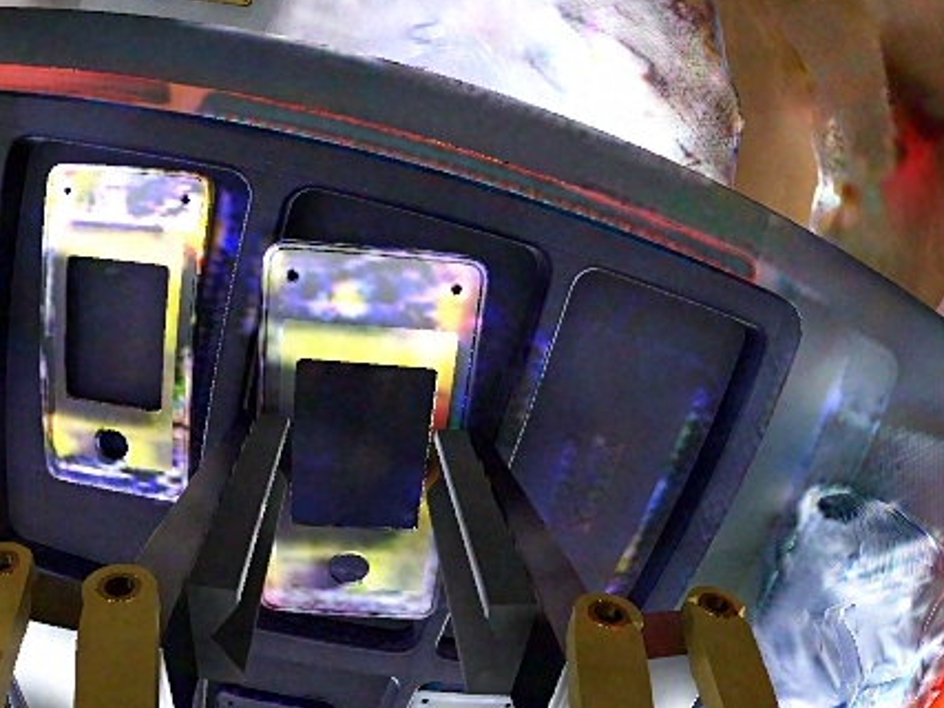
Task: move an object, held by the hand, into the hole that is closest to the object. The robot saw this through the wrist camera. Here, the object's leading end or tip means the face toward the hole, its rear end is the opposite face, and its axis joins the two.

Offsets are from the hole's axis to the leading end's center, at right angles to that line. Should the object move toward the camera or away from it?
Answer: away

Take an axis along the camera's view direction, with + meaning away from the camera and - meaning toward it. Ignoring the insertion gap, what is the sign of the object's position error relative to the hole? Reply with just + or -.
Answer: -

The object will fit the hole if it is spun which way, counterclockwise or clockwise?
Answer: clockwise

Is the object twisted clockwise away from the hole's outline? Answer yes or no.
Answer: No

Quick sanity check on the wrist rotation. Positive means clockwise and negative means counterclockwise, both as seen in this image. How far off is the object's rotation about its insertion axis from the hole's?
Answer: -9°
